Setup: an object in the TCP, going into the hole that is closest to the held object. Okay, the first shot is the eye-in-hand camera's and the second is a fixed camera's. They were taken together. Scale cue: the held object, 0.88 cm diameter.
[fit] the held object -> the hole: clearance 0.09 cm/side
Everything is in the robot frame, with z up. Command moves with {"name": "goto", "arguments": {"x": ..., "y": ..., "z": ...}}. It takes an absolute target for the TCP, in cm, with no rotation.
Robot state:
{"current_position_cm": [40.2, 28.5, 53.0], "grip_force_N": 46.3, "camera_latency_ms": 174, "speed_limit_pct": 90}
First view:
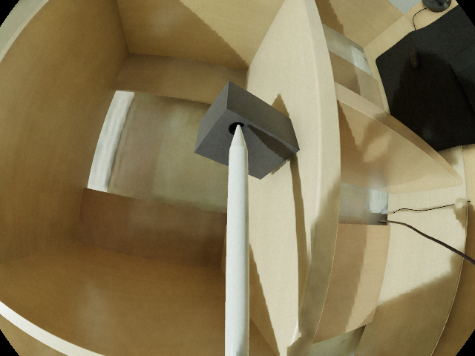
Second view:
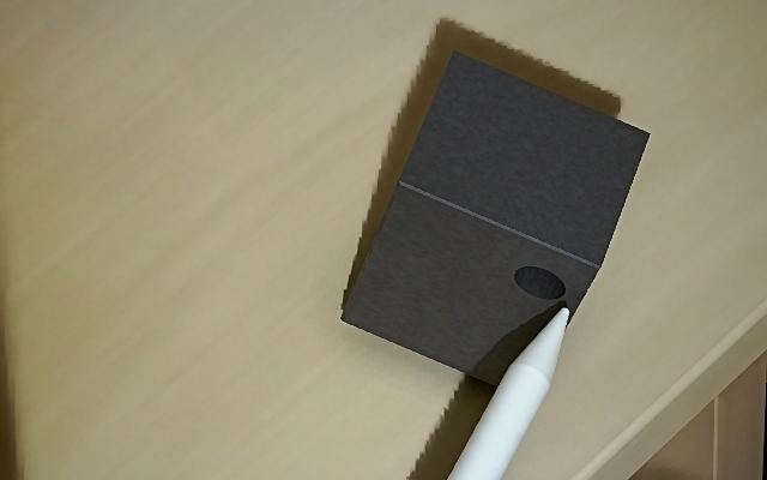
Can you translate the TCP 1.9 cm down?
{"name": "goto", "arguments": {"x": 40.2, "y": 28.5, "z": 51.1}}
